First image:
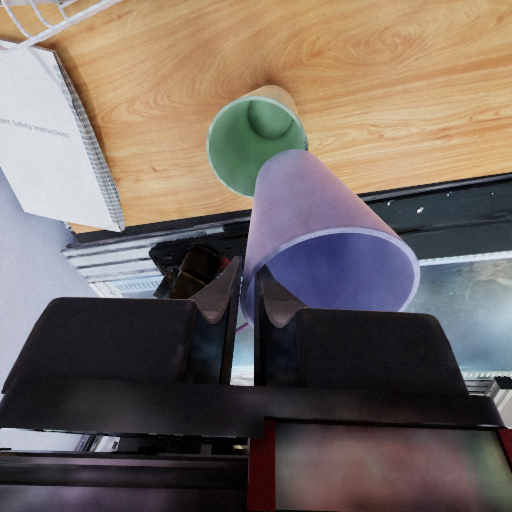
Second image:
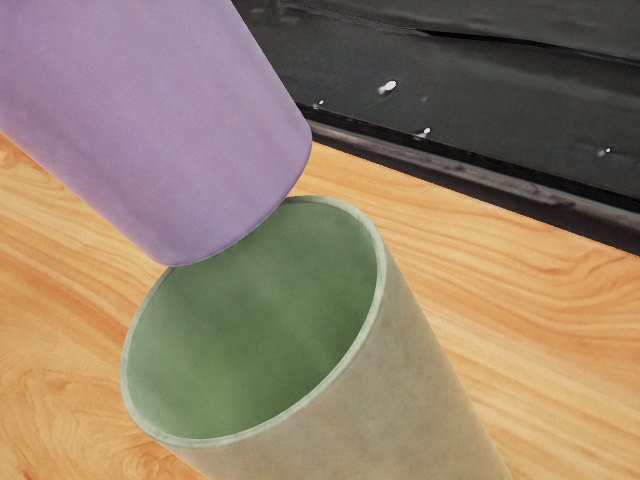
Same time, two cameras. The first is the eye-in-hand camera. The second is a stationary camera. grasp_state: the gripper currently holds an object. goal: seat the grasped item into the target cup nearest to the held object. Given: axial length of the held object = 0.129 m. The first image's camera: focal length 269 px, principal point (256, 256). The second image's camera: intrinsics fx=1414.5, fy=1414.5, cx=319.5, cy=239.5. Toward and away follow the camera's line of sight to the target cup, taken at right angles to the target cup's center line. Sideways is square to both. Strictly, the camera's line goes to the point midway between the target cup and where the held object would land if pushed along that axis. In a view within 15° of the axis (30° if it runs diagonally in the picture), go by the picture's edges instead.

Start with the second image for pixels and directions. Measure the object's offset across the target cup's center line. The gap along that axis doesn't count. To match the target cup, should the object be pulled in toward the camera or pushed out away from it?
Pulled in

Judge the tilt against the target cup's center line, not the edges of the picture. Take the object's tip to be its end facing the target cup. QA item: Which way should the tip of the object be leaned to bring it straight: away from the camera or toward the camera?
The tip should be leaned 10° away from the camera.

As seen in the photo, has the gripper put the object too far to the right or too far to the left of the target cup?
It has put it too far to the right.

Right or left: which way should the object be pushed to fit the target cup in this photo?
It should be pushed to the left.
